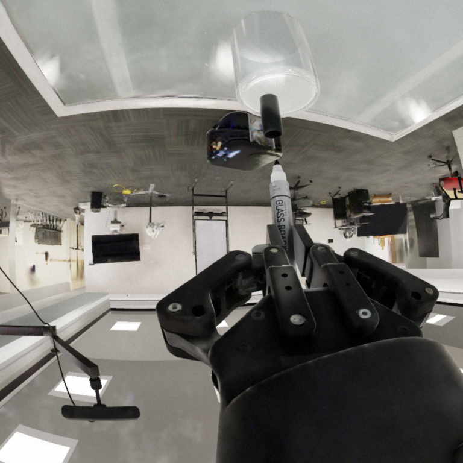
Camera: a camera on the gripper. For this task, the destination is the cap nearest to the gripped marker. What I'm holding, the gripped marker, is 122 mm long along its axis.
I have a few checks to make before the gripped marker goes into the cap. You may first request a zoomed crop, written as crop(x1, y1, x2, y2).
crop(230, 80, 330, 180)
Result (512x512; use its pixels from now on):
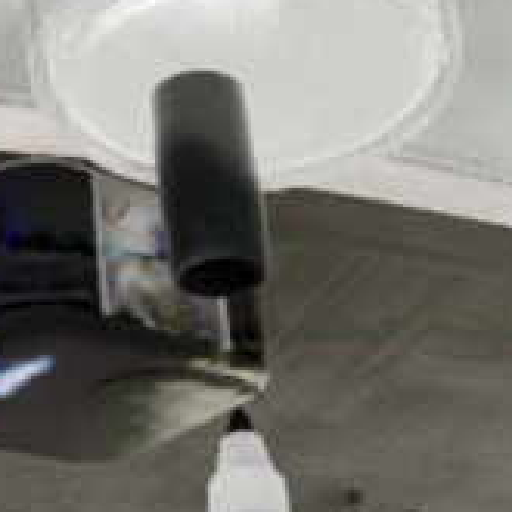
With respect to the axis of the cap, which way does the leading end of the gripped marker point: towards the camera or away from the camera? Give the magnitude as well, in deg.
away, 12.5°
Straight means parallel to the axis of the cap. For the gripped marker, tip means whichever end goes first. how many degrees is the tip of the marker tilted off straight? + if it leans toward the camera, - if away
-12.5°
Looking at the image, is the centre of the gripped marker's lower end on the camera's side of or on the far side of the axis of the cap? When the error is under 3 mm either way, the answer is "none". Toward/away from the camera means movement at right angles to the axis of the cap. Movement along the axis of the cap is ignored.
far side
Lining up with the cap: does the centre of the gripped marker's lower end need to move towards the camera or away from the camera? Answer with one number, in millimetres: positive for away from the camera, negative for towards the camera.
-9.8
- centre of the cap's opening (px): [220, 277]
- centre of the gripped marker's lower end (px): [237, 409]
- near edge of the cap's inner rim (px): [218, 257]
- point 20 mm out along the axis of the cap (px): [233, 386]
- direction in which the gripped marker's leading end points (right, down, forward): [-0.01, -0.95, 0.31]
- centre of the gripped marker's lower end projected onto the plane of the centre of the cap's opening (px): [226, 303]
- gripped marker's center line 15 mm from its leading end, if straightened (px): [245, 494]
